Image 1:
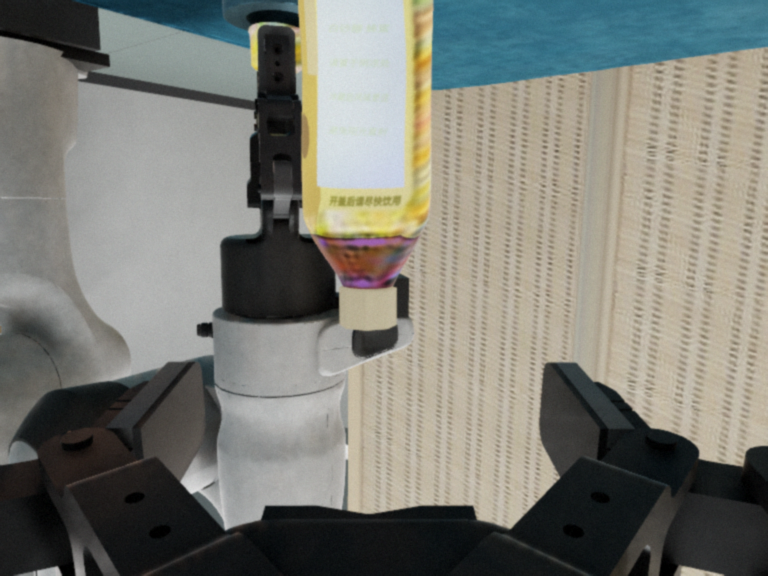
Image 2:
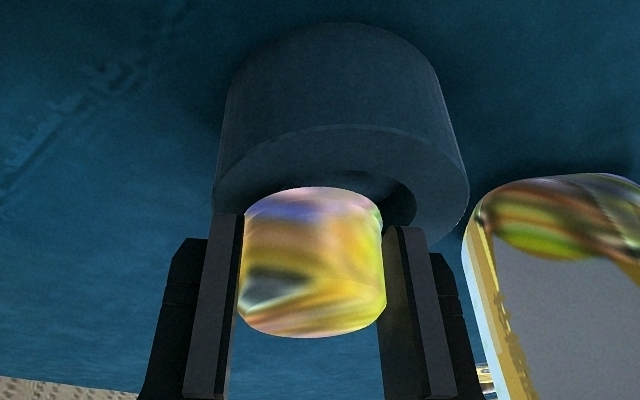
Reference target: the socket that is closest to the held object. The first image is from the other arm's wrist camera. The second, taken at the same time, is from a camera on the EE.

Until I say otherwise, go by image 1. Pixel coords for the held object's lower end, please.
(276,30)
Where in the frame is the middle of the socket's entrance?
(278,20)
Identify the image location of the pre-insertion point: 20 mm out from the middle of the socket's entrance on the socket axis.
(279,54)
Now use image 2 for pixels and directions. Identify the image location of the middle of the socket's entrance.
(340,217)
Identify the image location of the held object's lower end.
(311,225)
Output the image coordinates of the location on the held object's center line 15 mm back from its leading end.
(312,281)
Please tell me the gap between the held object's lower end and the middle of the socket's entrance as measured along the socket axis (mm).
4
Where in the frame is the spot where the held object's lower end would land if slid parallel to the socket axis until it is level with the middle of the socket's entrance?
(311,213)
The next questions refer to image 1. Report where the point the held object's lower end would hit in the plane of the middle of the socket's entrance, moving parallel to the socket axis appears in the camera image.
(276,24)
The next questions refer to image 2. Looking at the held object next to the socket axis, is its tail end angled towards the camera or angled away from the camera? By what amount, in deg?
1° away
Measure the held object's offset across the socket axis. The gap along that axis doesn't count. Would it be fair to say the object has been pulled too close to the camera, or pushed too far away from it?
pulled
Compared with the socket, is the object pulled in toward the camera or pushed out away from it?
Pulled in
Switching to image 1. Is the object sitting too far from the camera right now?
Yes
